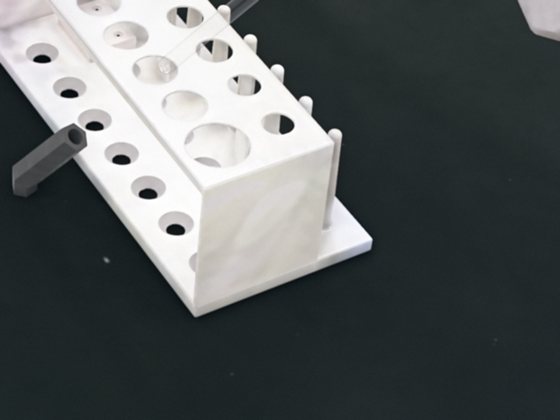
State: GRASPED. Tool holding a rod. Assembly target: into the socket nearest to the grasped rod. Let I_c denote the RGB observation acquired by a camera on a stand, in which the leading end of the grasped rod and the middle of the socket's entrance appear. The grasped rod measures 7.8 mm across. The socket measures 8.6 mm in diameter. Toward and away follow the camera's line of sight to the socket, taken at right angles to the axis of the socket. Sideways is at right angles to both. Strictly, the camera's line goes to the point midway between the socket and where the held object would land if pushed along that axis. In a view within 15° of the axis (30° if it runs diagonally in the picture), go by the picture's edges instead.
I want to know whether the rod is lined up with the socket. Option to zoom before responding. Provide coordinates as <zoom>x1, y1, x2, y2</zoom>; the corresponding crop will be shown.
<zoom>40, 10, 240, 210</zoom>
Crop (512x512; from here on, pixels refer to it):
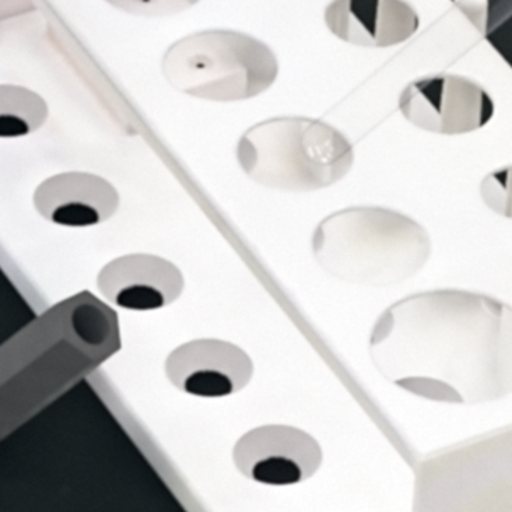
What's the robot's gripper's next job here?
It's lined up and straight, so guide it straight in.
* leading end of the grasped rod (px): (312, 151)
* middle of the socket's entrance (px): (90, 324)
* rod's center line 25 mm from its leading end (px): (388, 89)
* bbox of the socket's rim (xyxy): [71, 304, 109, 345]
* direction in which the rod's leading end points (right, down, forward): [-0.57, 0.39, 0.72]
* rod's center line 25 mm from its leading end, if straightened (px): (391, 91)
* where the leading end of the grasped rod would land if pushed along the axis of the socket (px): (90, 322)
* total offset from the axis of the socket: 1 mm
